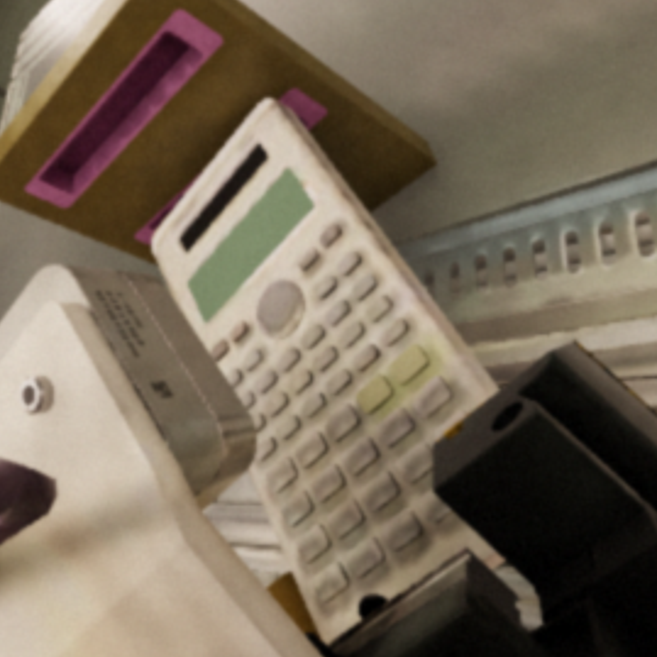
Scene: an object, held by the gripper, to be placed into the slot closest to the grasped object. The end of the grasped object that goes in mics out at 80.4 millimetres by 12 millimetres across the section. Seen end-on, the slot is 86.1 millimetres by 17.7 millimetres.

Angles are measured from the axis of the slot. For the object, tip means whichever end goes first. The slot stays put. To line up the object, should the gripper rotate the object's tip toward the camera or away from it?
Rotate the tip 4° toward the camera.

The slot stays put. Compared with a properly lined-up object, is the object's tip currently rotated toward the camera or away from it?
The tip is rotated 4° away from the camera.

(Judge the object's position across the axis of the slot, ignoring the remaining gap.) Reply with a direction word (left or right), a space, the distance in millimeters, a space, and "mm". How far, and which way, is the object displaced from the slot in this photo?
left 3.6 mm

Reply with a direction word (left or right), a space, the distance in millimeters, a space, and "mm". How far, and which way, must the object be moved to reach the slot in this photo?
right 3.6 mm

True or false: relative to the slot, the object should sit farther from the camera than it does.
True

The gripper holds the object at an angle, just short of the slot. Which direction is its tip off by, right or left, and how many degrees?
Left, 13 degrees

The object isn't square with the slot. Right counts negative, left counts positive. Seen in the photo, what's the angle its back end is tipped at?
-13°
